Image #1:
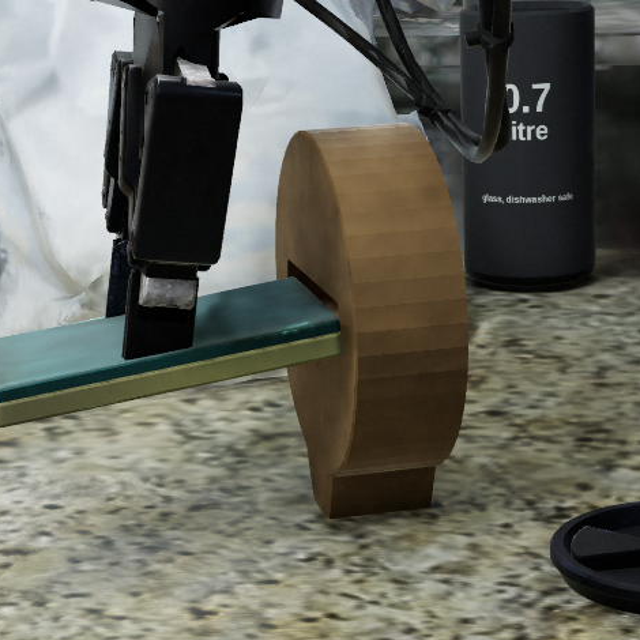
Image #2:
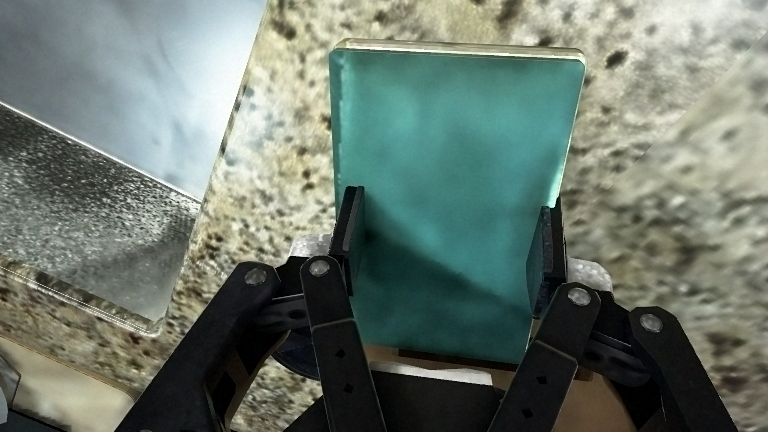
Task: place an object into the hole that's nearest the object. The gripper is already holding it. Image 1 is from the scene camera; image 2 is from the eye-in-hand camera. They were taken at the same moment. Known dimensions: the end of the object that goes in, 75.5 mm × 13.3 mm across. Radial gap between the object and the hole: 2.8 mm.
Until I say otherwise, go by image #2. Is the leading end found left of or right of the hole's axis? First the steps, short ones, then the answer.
Leading end at [432, 342], hole at [491, 349]
Gap along the axis ≈ 3.0 mm
Pushed straight in, it lands at [431, 346]
Its miss has a component of 59.1 px left
Scale that way ≈ 2.43 px/mm
Offset = 59.1 / 2.43 = 24.3 mm
=> left
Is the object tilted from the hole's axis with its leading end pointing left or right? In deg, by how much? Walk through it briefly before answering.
Leading end at [432, 342]
50 mm back along its center line: [439, 241]
If it were straight, that would be at [437, 251]
The difference has a component of 0.0 px right
At about 2.78 px/mm, that's 0.0 / 2.78 = 0.0 mm
Its rear end leans asin(0.0 / 50) = 0° that way
=> 0°
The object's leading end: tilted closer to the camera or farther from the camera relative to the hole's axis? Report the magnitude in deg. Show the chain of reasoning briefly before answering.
If it were straight, the object would be seen about 39° from end-on
It's seen about 46° from end-on
Its rear end leans 46 - 39 = 7° farther from the camera, so its leading end points closer to the camera
=> 7° closer
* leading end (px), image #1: [319, 313]
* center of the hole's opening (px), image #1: [312, 304]
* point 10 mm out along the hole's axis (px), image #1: [285, 306]
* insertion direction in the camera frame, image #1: [0.97, -0.09, 0.22]
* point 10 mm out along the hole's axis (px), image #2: [493, 334]
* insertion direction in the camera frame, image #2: [0.02, 0.80, 0.60]
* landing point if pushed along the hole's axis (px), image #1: [327, 312]
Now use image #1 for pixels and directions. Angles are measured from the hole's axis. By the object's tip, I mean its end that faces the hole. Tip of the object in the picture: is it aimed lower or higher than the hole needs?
higher
